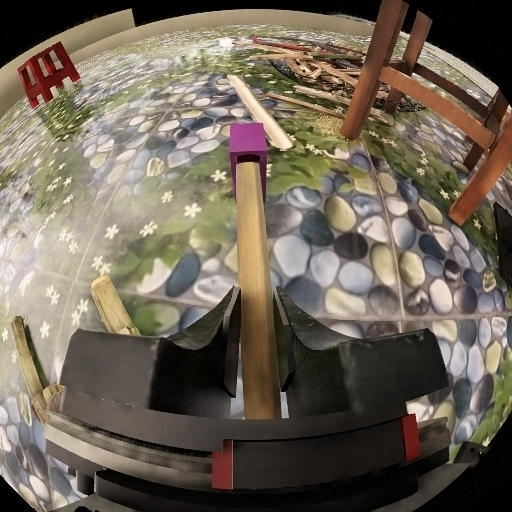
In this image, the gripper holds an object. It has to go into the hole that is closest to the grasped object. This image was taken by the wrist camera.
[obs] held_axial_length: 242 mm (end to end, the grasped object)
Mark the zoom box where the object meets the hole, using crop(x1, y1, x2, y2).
crop(190, 130, 290, 230)
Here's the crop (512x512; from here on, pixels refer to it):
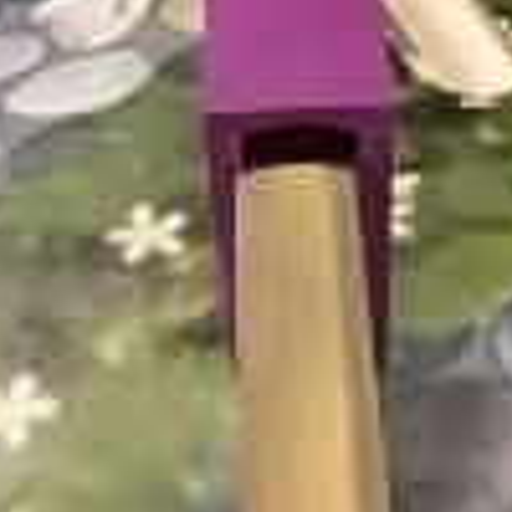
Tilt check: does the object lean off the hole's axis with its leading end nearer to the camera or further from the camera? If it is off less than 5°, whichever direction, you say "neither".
neither
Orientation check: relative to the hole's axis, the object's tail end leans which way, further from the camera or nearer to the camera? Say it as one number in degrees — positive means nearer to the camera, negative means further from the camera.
0
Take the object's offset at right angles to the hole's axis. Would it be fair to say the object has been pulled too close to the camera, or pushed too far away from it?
pulled
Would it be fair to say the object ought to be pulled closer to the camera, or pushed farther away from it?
pushed
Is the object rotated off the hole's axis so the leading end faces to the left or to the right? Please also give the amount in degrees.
0°
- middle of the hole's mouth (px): (298, 142)
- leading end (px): (295, 178)
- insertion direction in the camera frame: [-0.06, -0.89, 0.45]
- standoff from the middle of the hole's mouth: 15.7 mm
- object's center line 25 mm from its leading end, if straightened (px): (299, 271)
